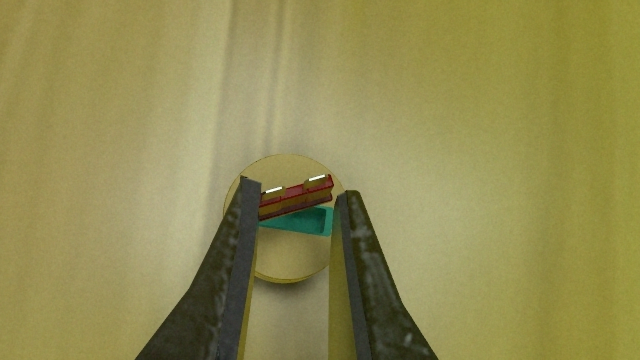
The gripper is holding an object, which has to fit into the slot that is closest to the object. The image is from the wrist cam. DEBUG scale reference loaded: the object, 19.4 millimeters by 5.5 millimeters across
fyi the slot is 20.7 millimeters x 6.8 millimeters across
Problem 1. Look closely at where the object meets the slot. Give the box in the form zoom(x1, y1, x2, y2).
zoom(200, 130, 350, 280)
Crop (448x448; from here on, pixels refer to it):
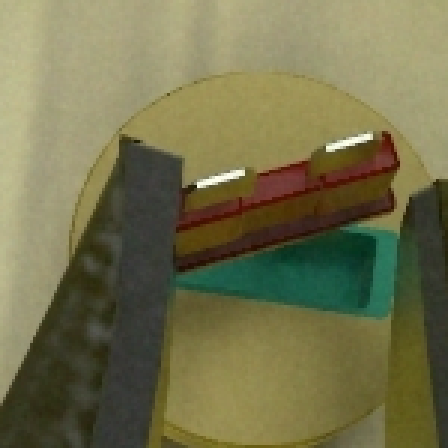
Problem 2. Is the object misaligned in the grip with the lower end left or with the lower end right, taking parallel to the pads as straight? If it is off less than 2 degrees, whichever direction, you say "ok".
ok
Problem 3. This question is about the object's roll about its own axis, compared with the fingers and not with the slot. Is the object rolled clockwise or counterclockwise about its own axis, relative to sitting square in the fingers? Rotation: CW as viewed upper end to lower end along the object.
counterclockwise
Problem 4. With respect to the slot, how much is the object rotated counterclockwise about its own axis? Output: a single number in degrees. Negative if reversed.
+25.1
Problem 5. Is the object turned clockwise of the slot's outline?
No.
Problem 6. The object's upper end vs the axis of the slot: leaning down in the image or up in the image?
up
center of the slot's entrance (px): (261, 255)
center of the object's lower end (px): (269, 214)
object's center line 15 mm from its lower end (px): (281, 174)
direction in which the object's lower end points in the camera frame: [-0.10, 0.23, 0.97]
